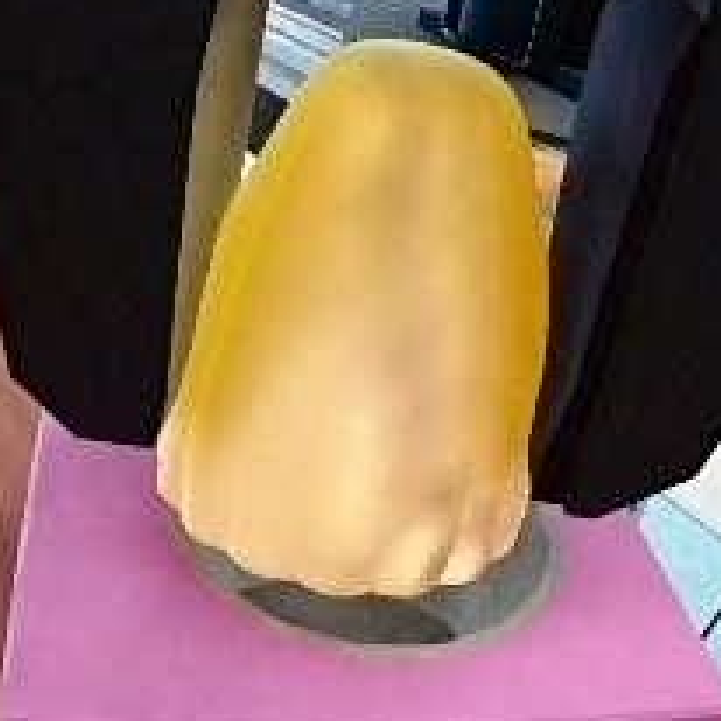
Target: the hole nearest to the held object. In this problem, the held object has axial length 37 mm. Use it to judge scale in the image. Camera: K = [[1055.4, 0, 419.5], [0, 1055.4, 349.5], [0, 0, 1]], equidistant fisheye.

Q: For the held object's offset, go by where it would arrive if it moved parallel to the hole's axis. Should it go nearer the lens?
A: No

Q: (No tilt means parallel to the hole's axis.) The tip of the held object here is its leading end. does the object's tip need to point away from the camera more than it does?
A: yes

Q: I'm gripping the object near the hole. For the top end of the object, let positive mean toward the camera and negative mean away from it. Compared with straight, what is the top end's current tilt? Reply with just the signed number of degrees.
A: -5

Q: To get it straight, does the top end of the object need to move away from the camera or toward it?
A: Toward

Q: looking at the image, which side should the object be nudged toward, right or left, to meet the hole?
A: right

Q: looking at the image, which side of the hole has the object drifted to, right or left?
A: left

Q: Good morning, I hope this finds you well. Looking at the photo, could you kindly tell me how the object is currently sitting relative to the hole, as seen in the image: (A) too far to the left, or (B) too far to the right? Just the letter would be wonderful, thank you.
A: A
